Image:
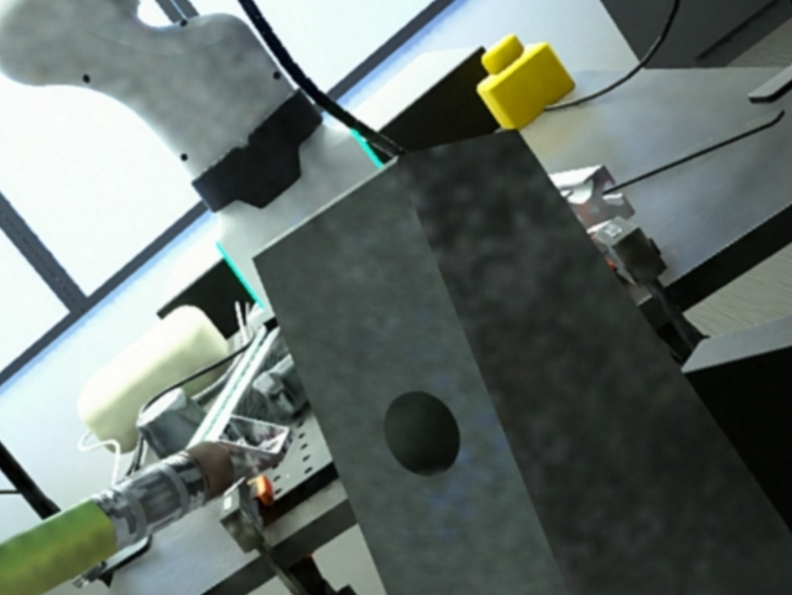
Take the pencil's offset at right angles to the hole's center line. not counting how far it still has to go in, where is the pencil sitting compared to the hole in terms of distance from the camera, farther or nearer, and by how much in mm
farther, 0.7 mm

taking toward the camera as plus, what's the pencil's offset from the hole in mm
-0.7 mm

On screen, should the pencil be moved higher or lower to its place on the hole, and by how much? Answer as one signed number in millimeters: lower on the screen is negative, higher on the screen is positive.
-6.8 mm

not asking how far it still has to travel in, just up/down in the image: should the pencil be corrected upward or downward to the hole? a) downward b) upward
a

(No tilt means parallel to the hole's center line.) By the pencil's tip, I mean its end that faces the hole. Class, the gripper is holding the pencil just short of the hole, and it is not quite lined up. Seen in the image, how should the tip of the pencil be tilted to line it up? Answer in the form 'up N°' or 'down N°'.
down 4°

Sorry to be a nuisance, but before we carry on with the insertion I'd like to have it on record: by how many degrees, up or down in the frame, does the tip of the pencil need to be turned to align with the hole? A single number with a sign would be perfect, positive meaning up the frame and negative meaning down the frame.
-4°

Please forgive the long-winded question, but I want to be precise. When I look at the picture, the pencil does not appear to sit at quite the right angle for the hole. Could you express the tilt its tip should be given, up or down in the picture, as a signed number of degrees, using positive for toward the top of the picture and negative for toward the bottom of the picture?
-4°
